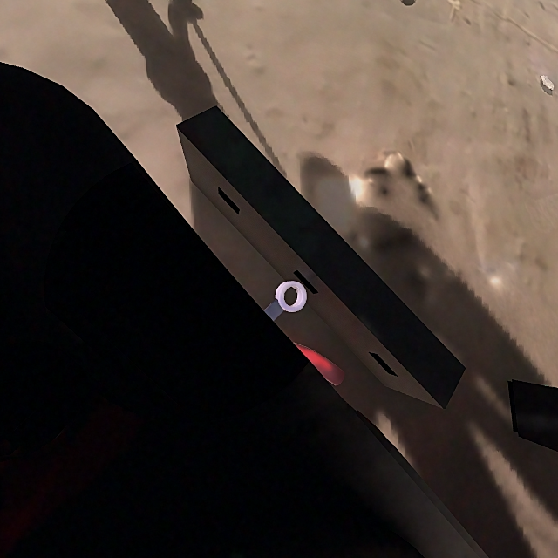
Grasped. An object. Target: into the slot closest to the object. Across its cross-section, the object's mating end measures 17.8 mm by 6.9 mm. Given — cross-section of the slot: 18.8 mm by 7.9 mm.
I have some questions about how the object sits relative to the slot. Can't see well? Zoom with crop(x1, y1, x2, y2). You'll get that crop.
crop(250, 240, 350, 340)
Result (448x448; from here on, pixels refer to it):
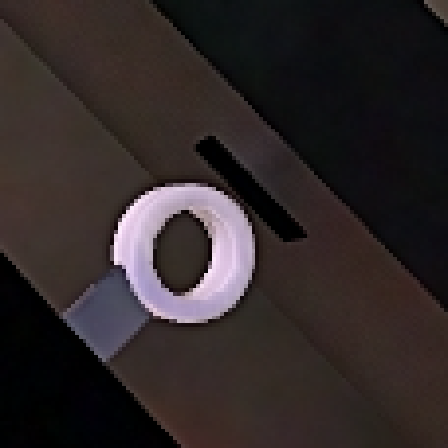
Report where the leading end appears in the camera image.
(230, 206)
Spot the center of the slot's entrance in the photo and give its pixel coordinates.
(249, 190)
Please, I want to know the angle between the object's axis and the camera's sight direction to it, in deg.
72°
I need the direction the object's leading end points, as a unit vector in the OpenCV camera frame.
[0.71, -0.66, 0.25]
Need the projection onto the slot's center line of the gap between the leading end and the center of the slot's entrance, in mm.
3.6 mm
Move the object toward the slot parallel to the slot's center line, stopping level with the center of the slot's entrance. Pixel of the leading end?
(247, 189)
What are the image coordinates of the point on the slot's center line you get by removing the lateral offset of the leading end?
(231, 207)
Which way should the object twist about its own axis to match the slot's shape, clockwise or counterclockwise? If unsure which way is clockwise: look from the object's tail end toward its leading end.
Counterclockwise
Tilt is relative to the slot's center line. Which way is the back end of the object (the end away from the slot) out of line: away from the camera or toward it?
Away from the camera
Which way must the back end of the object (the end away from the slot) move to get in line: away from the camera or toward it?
Toward it
